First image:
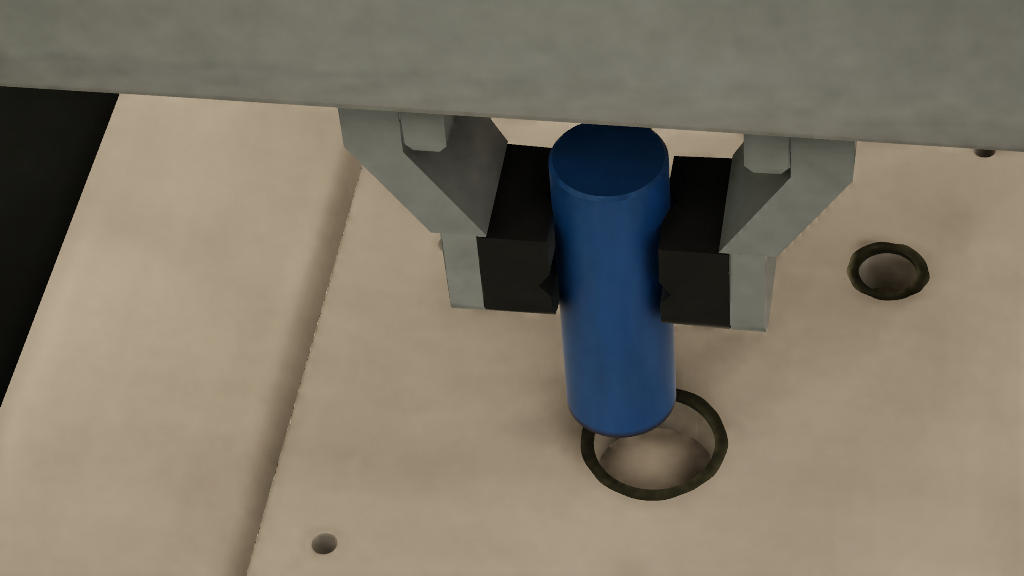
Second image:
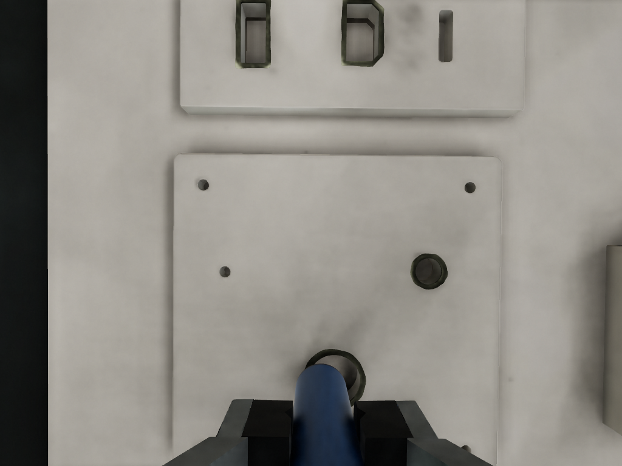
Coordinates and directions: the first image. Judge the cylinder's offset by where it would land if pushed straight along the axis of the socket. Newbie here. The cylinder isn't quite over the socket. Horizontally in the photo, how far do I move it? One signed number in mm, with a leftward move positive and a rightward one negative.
-4.5 mm
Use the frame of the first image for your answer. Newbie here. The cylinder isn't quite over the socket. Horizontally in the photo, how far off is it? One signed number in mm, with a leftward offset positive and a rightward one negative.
+4.5 mm
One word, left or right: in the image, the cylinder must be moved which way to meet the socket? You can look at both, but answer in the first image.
right
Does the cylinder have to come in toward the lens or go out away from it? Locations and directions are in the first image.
in
